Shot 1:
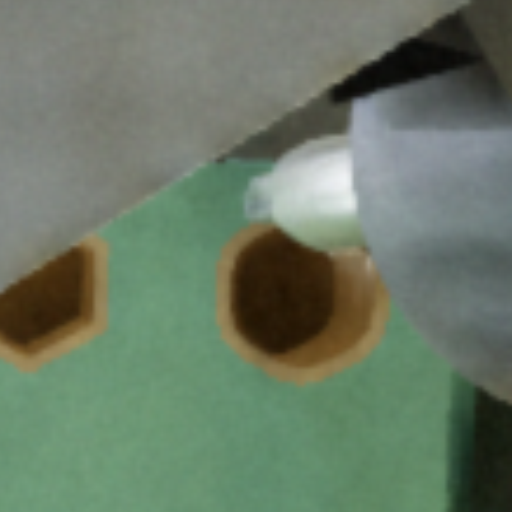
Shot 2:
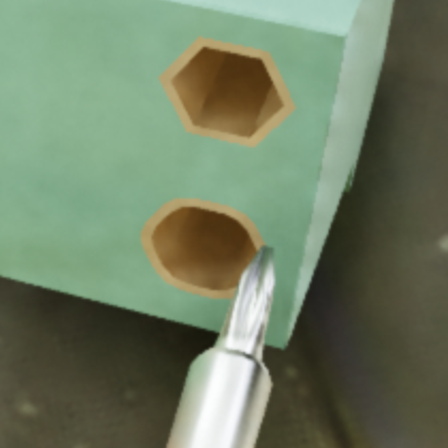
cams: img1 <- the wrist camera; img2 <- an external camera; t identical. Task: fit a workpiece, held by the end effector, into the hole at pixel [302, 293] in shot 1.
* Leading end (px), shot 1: (249, 204)
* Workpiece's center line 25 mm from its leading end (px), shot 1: (345, 189)
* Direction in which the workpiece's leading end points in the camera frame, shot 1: [-0.35, 0.14, 0.93]
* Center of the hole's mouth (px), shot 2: (204, 249)
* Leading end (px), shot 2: (268, 246)
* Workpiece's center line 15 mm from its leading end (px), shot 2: (239, 347)
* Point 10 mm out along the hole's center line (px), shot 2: (183, 301)
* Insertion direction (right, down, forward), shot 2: [0.39, -0.70, 0.59]
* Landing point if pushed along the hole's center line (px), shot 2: (273, 233)
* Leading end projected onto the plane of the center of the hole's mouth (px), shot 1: (247, 204)

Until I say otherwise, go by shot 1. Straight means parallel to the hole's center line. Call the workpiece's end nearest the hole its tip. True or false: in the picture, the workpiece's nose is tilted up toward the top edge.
False

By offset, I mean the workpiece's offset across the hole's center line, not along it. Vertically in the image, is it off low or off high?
High

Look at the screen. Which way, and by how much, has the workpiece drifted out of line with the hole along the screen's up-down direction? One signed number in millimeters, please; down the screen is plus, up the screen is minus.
-8 mm
